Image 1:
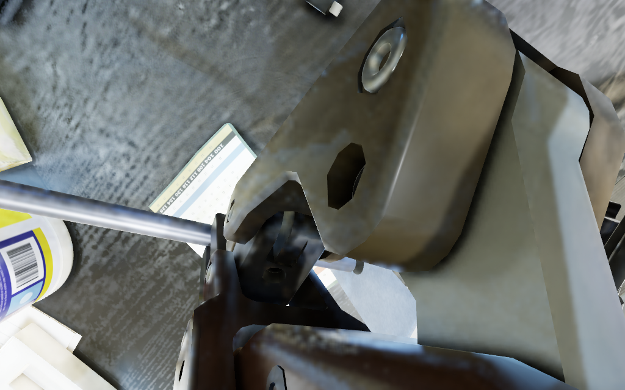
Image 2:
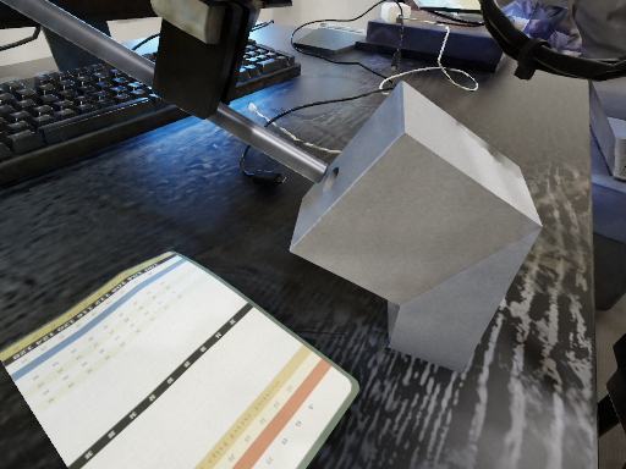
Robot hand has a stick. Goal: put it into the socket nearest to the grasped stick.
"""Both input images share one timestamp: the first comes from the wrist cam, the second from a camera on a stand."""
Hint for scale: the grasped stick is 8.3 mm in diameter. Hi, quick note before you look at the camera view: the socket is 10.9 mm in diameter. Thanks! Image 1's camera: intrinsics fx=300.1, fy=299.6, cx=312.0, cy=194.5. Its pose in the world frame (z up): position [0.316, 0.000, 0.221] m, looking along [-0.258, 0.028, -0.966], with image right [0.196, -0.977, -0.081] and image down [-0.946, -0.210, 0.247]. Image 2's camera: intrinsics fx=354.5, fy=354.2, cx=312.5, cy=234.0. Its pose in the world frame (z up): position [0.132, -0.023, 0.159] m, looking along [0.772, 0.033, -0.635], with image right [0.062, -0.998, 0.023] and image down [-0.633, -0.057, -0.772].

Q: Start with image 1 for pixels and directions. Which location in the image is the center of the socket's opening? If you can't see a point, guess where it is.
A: (356, 262)
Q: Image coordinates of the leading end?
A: (351, 263)
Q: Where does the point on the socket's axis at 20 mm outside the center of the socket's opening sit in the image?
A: (320, 265)
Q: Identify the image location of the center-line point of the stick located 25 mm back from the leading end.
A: (305, 254)
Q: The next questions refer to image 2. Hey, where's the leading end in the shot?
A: (324, 175)
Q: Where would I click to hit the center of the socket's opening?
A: (330, 179)
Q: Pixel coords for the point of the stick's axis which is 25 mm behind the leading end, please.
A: (266, 141)
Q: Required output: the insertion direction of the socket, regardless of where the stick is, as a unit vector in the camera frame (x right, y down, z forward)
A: [0.85, 0.44, 0.30]
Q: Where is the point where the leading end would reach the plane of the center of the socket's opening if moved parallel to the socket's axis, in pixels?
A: (331, 179)
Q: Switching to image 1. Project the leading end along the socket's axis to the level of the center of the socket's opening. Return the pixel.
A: (356, 263)
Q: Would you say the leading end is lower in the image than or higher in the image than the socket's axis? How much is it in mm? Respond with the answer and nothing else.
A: Lower, 0.2 mm
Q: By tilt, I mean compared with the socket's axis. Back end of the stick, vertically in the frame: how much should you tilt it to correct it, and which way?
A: 12.0°, down
